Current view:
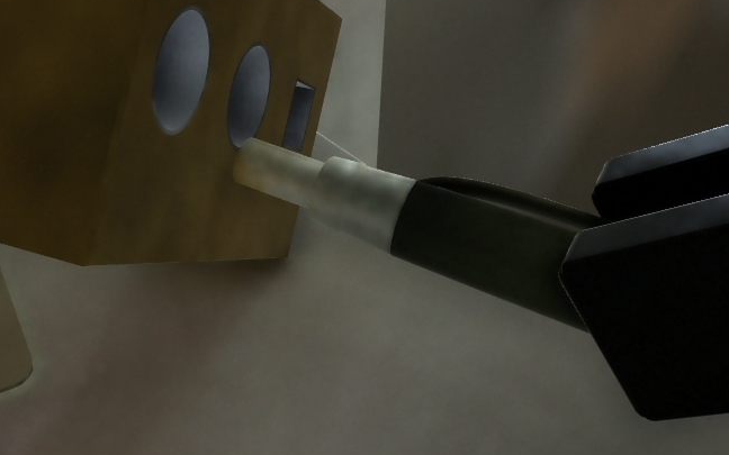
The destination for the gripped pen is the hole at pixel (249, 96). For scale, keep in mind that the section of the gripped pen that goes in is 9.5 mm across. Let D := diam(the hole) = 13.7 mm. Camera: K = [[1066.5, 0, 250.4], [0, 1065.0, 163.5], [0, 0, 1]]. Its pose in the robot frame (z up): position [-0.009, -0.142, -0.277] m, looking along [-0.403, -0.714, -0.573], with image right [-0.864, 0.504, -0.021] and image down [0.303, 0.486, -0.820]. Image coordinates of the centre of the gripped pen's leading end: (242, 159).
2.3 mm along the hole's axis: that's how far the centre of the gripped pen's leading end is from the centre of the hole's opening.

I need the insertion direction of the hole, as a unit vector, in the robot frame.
[0.59, -0.81, 0.00]
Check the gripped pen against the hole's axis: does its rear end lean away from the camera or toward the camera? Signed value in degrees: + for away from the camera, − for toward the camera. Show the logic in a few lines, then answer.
If it were straight, the gripped pen would be seen about 70° from end-on
It's seen about 71° from end-on
Its rear end leans 71 - 70 = 1° away from the camera, so its leading end points toward the camera
Answer: 1
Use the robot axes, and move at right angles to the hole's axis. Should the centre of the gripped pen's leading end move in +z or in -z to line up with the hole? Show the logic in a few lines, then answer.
Move down in the image ≈ -8.1 mm, along [0.47, 0.34, -0.81]
Move away from the camera ≈ 4.0 mm, along [-0.66, -0.48, -0.58]
z: -8.1 × -0.81 + 4.0 × -0.58 = 4.2 mm
Answer: +z
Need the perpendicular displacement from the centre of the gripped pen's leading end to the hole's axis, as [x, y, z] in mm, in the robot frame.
[-6.4, -4.7, 4.3]
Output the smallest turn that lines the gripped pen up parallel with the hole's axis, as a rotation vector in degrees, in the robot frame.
[5, 3, 3]
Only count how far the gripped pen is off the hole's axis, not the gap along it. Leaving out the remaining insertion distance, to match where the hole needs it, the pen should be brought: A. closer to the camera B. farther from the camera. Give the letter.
B
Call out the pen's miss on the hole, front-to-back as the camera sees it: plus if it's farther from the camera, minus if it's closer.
-4.0 mm
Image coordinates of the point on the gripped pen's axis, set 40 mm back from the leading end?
(547, 269)
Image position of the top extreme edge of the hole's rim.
(260, 46)
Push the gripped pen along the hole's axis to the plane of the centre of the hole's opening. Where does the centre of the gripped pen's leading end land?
(226, 155)
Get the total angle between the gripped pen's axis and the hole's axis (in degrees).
7°
